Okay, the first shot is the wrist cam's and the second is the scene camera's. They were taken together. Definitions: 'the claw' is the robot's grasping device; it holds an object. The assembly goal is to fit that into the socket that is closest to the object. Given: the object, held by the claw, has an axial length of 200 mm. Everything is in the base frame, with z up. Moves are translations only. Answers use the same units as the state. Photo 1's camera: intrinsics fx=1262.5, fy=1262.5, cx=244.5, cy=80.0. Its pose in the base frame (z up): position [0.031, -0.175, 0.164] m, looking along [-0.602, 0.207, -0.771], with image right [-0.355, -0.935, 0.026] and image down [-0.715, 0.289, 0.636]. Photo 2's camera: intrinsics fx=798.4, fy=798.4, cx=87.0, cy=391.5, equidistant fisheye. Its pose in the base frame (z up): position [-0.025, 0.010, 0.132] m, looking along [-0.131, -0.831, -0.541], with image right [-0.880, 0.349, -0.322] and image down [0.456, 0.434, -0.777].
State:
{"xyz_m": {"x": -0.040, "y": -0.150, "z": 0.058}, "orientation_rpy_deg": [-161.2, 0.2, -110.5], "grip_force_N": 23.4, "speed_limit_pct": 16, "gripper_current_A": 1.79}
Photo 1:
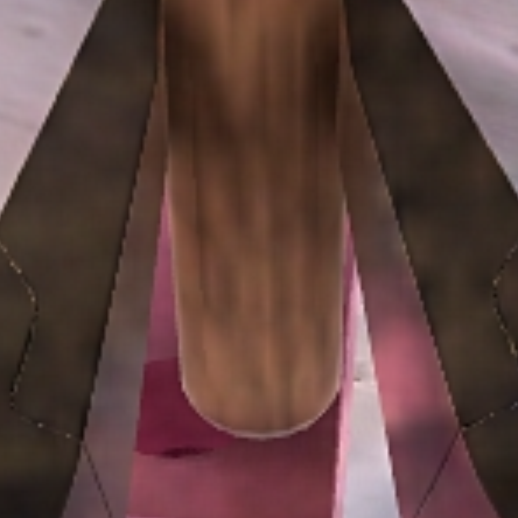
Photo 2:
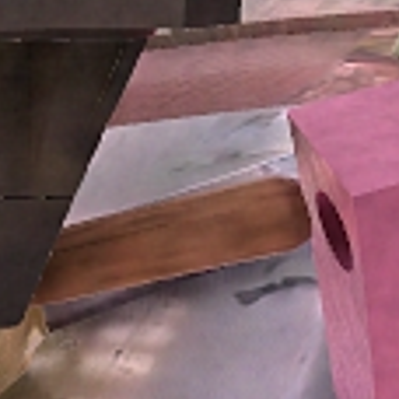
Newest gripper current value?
1.79 A
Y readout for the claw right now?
-0.150
